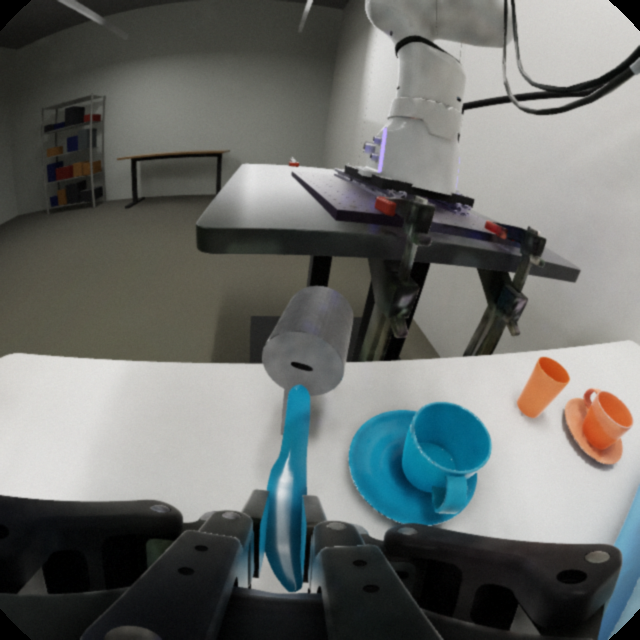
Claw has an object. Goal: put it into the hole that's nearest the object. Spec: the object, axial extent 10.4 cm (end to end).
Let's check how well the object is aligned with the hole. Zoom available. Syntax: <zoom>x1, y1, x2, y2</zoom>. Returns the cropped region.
<zoom>230, 320, 350, 440</zoom>
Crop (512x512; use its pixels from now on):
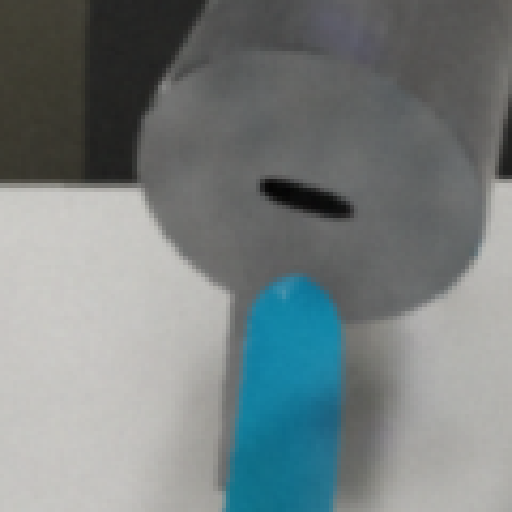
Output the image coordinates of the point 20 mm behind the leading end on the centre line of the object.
(287, 402)
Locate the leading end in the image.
(299, 281)
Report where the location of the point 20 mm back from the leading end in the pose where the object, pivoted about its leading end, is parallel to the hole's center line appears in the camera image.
(259, 397)
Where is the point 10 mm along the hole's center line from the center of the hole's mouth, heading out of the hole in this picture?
(288, 249)
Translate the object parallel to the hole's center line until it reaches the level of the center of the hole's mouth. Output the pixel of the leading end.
(318, 224)
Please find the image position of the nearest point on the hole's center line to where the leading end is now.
(285, 255)
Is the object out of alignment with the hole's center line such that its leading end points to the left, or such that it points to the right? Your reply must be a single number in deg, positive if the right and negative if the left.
-9.2
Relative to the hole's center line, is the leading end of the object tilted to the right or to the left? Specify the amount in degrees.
9.2° left
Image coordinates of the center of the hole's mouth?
(306, 199)
